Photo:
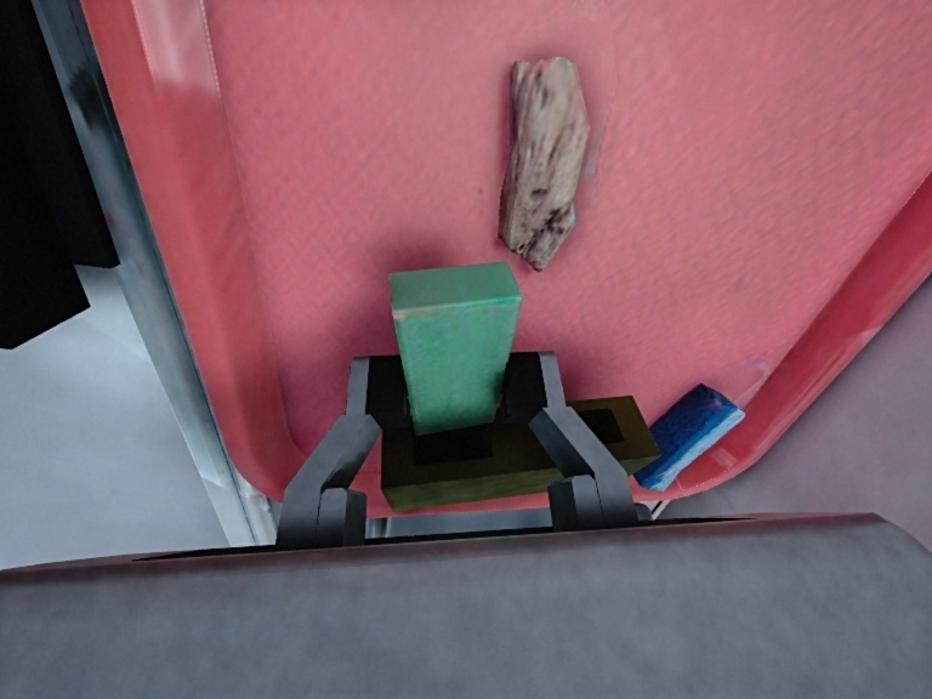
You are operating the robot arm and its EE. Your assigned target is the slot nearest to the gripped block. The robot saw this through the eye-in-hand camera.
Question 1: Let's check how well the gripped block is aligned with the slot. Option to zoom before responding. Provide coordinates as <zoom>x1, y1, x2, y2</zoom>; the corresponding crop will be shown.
<zoom>310, 230, 640, 560</zoom>
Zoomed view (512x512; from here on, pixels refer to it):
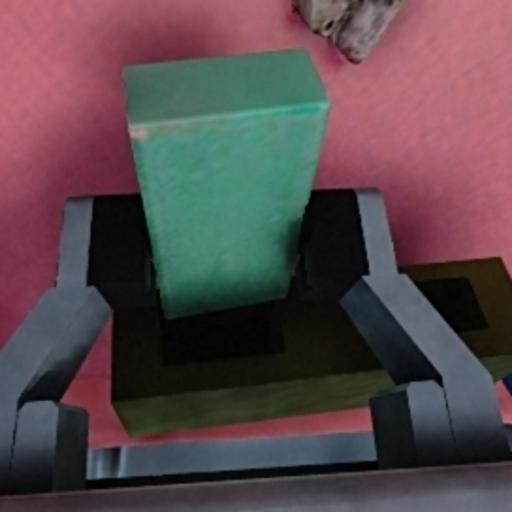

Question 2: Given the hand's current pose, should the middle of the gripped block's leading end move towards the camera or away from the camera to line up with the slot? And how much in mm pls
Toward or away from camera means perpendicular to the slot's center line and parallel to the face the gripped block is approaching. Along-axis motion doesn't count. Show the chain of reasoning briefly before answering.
Leading end at [222, 284], slot at [220, 329]
Gap along the axis ≈ 6.6 mm
Pushed straight in, it lands at [221, 296]
Its miss has a component of 32.6 px away from the camera
Scale that way ≈ 3.88 px/mm
Offset = 32.6 / 3.88 = 8.4 mm
=> Towards, 8.4 mm

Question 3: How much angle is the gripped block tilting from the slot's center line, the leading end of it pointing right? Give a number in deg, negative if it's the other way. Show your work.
Leading end at [222, 284]
50 mm back along its center line: [224, 140]
If it were straight, that would be at [231, 146]
The difference has a component of 7.5 px left
At about 6.15 px/mm, that's 7.5 / 6.15 = 1.2 mm
Its tail end leans asin(1.2 / 50) = 1° that way, so its leading end points right
=> 1

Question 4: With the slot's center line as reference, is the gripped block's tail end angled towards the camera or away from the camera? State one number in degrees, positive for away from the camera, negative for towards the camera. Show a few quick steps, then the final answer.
If it were straight, the gripped block would be seen about 26° from end-on
It's seen about 27° from end-on
Its tail end leans 27 - 26 = 1° away from the camera, so its leading end points towards the camera
=> 1

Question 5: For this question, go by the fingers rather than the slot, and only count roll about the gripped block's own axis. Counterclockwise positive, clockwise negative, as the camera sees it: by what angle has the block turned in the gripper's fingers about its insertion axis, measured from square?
8°

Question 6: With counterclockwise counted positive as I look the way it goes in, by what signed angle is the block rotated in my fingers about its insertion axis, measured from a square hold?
8°

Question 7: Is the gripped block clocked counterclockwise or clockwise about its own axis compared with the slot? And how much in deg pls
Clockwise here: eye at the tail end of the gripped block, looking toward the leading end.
Counterclockwise, 4°

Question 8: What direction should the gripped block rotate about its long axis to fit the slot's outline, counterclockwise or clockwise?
Clockwise

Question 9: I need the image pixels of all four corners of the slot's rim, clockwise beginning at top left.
[156, 307], [276, 295], [286, 351], [158, 366]

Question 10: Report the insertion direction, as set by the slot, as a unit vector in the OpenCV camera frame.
[-0.06, 0.60, 0.80]

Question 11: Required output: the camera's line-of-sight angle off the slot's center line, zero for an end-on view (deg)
21°

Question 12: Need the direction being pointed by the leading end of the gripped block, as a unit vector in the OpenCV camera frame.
[-0.04, 0.62, 0.78]
